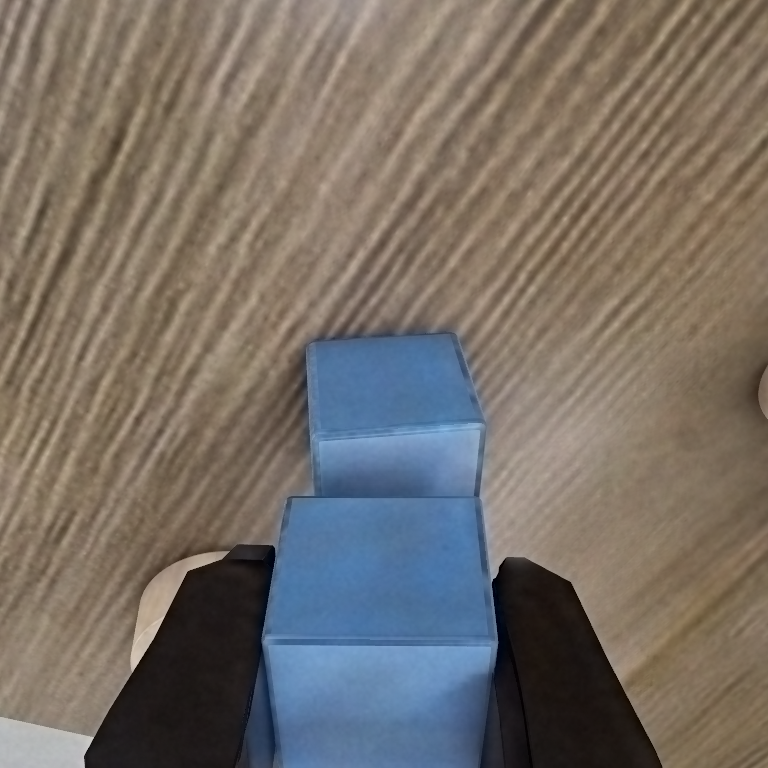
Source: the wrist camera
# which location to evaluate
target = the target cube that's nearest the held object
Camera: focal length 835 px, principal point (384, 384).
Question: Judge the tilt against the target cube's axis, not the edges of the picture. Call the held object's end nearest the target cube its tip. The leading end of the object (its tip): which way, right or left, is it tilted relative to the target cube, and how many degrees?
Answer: Right, 7°
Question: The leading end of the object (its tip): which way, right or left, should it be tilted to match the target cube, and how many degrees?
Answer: Left, 7°
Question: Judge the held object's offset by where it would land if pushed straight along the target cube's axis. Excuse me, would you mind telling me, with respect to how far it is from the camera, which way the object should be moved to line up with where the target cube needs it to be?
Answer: Nearer the camera
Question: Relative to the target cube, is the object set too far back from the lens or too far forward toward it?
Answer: Too far back from the lens, 1.3 mm.
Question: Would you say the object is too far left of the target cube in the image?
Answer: Yes
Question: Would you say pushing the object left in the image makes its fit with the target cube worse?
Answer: Yes
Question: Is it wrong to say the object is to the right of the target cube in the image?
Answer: Yes
